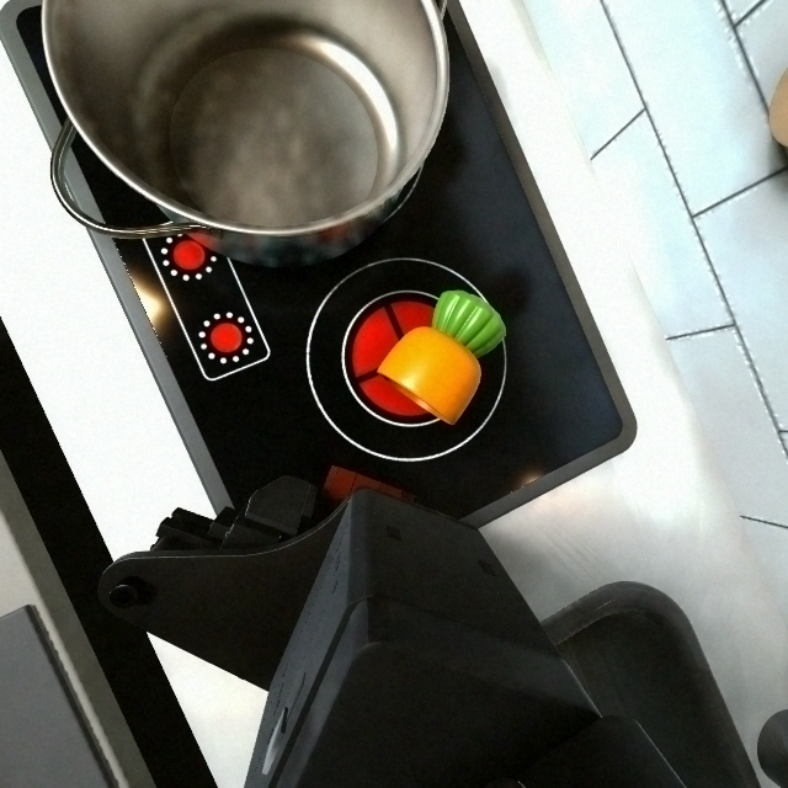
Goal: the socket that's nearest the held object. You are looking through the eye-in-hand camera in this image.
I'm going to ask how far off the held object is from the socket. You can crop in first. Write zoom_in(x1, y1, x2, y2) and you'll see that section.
zoom_in(310, 340, 540, 570)
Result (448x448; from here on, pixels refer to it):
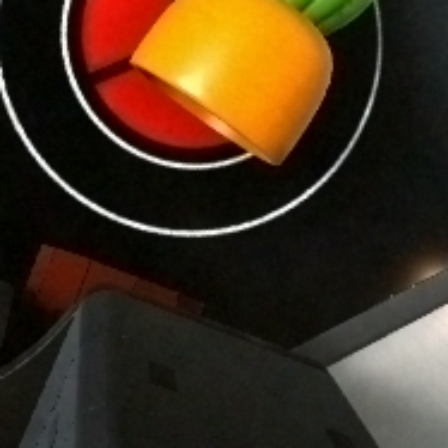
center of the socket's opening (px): [203, 114]
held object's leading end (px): [124, 273]
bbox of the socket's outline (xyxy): [137, 67, 270, 161]
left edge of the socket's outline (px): [136, 67]
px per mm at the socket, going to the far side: 0.3
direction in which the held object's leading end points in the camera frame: [0.35, -0.91, 0.24]
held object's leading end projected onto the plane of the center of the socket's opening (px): [228, 126]
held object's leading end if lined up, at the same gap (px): [108, 248]
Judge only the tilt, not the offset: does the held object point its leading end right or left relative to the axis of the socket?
left
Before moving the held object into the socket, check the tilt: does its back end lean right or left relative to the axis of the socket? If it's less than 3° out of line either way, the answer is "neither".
right
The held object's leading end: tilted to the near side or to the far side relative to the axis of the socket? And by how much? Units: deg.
10.8° to the far side
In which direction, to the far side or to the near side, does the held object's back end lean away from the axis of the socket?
near side
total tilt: 18.2°
